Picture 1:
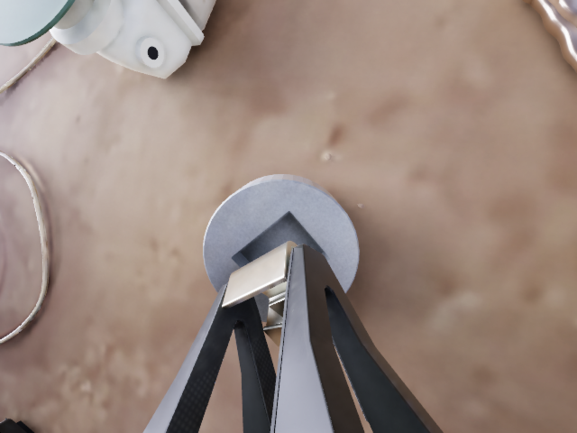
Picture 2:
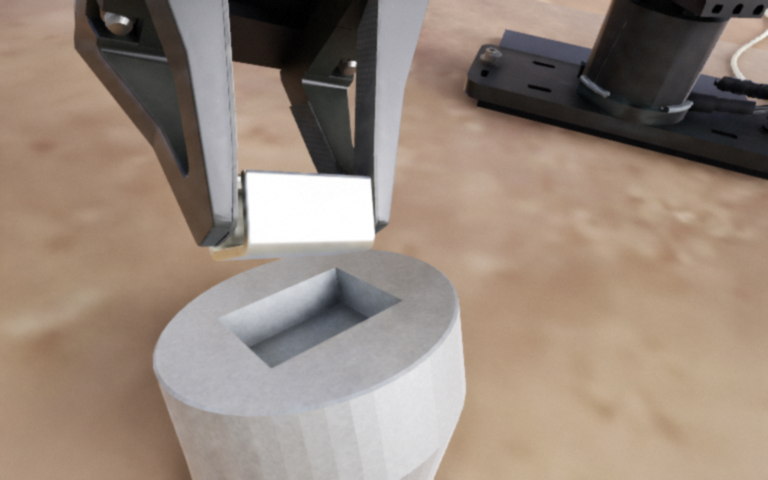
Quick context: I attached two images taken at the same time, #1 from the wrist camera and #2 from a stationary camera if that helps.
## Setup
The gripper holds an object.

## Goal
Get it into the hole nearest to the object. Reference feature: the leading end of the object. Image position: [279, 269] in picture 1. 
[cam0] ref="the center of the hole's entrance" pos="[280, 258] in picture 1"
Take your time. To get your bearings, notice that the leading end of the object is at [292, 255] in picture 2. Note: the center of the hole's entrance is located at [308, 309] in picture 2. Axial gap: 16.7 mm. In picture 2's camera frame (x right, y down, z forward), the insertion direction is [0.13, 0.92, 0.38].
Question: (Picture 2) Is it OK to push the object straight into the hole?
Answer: Not yet. Tilt the object's rear end 8° to the left and 24° nearer to the camera, pivoting on its leading end. Shift the object 2 mm further from the camera. Then guide it straight in.
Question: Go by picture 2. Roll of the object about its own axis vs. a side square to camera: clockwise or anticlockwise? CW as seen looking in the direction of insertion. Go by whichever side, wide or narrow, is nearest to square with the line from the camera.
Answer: anticlockwise
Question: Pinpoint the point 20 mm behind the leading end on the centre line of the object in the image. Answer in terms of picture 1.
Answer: [275, 315]
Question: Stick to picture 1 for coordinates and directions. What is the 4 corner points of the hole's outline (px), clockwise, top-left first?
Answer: [230, 257], [289, 210], [330, 258], [272, 301]
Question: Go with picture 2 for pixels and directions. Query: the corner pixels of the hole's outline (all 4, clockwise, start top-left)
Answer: [217, 318], [335, 267], [403, 300], [271, 368]
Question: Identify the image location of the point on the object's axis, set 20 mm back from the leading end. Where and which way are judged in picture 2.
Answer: [287, 174]
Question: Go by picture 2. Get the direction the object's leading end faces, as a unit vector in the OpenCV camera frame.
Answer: [0.07, 1.00, -0.05]
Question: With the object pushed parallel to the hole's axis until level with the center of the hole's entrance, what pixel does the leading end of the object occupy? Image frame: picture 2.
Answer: [305, 314]
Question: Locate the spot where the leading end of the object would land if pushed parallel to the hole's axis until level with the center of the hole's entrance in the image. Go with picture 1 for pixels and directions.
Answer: [281, 253]
